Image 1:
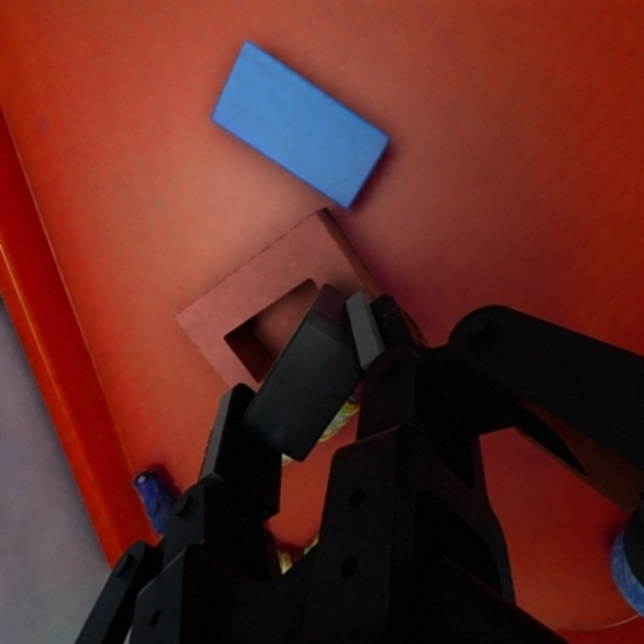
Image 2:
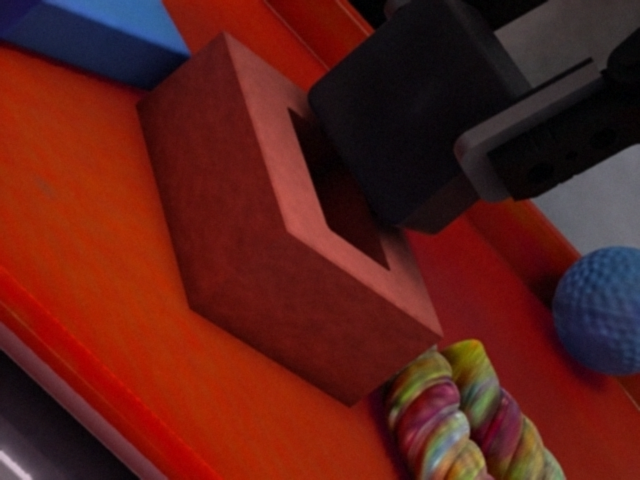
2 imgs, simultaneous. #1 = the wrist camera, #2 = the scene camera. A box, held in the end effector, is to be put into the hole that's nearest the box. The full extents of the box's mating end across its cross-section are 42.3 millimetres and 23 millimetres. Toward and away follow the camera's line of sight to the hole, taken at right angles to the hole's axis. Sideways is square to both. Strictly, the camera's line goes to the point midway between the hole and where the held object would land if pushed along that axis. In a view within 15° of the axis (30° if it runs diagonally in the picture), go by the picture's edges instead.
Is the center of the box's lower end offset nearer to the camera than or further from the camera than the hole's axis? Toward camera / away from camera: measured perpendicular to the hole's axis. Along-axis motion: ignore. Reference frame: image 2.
further
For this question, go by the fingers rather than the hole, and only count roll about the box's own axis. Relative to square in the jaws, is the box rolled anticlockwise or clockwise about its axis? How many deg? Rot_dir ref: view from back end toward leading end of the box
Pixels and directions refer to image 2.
anticlockwise, 20°
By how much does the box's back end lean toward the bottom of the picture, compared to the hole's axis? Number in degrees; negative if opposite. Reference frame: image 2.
-2
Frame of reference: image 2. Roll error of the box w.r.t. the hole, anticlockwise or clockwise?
anticlockwise
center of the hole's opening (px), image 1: [283, 333]
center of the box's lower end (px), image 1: [322, 343]
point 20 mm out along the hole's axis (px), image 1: [269, 352]
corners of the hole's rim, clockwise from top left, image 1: [222, 337], [310, 276], [347, 329], [258, 384]
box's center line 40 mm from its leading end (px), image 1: [304, 389]
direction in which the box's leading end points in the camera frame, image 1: [0.13, -0.27, 0.95]
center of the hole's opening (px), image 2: [338, 187]
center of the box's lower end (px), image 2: [364, 168]
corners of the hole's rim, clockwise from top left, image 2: [285, 105], [348, 151], [392, 273], [328, 228]
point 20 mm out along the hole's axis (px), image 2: [402, 137]
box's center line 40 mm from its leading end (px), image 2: [489, 63]
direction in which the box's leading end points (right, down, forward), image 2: [-0.73, 0.61, 0.33]
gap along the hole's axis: 3.1 mm
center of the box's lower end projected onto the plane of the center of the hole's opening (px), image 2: [355, 176]
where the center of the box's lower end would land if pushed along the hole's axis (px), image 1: [323, 340]
